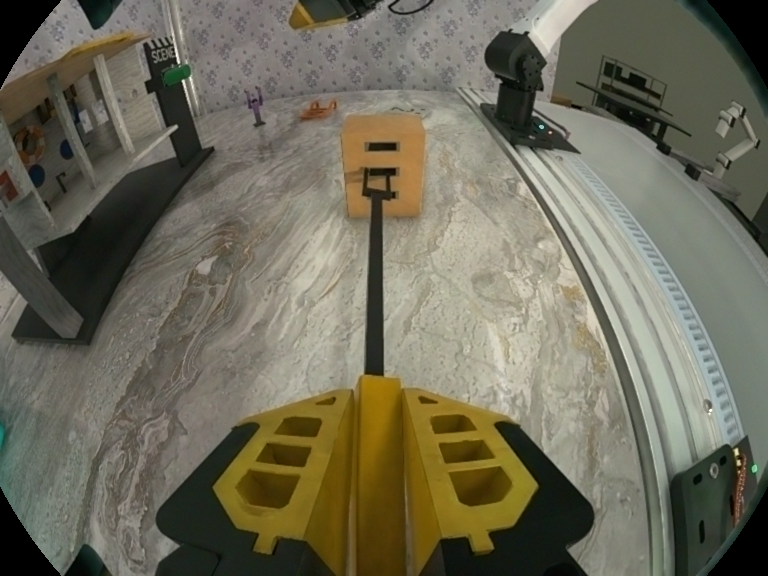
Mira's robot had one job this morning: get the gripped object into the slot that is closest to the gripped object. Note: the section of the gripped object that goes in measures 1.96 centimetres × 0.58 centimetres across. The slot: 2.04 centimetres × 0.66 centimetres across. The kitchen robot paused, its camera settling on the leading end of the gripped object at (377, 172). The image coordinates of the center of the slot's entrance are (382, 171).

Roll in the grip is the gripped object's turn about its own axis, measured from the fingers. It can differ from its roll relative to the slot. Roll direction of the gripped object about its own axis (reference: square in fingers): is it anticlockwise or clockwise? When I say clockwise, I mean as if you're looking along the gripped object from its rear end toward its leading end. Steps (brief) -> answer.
Across its leading end, its midline runs from (364, 170) to (390, 174)
Square in the fingers, that would run from (364, 172) to (390, 172)
So it's rolled about 13° clockwise
So: Clockwise

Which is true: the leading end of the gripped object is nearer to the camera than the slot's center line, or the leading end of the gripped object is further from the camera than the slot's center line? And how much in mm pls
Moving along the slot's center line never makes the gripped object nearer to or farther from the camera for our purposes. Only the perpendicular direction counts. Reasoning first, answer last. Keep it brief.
Leading end at (377, 172), slot at (382, 171)
Gap along the axis ≈ 0.5 mm
Pushed straight in, it lands at (377, 172)
Its miss has a component of 0.2 px further from the camera
Scale that way ≈ 1.17 px/mm
Offset = 0.2 / 1.17 = 0.2 mm
So: Further, 0.2 mm

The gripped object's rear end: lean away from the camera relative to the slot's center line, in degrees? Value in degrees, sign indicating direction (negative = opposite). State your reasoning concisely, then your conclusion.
Leading end at (377, 172)
50 mm back along its center line: (376, 208)
If it were straight, that would be at (376, 209)
The difference has a component of 0.8 px nearer to the camera
At about 1.34 px/mm, that's 0.8 / 1.34 = 0.6 mm
Its rear end leans asin(0.6 / 50) = 1° that way, so its leading end points further from the camera
So: -1

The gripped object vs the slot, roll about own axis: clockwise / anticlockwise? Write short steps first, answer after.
Across its leading end, its midline runs from (364, 170) to (390, 174)
Matched to the slot, that would run from (364, 172) to (390, 172)
So it's rolled about 13° clockwise
So: Clockwise

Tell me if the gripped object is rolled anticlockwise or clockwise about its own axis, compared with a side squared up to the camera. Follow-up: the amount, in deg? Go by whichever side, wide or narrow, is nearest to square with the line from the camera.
Clockwise, 11°
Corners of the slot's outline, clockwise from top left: (368, 168), (396, 168), (396, 175), (369, 176)
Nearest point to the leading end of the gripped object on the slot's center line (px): (382, 172)
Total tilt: 1°
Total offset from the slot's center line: 4.0 mm
